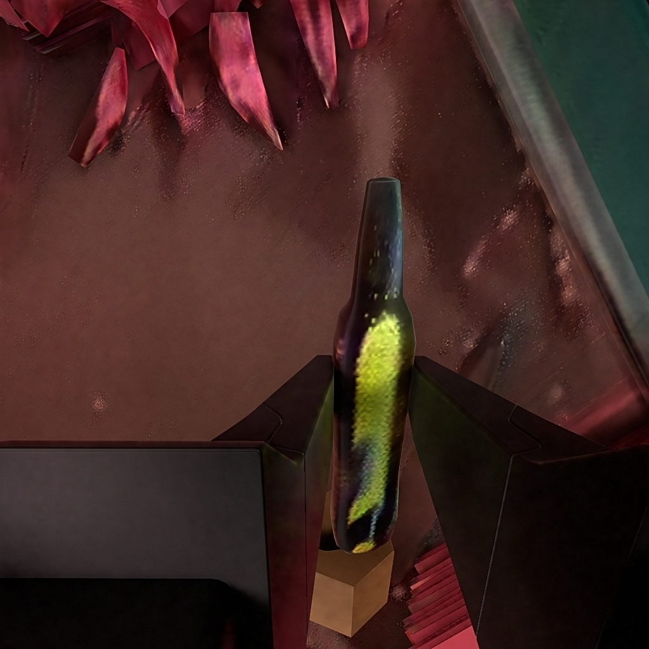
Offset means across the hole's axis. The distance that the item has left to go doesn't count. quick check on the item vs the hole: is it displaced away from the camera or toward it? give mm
toward the camera, 13.9 mm

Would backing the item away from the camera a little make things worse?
No

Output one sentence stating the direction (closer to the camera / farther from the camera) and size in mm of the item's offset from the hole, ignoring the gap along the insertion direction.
The item is 13.9 mm closer to the camera.

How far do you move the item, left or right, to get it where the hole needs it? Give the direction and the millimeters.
6.6 mm left

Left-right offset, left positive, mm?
-6.6 mm

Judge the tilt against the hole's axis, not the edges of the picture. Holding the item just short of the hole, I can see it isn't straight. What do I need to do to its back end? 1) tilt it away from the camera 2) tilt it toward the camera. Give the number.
2

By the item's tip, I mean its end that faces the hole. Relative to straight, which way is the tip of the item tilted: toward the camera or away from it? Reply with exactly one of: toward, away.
toward
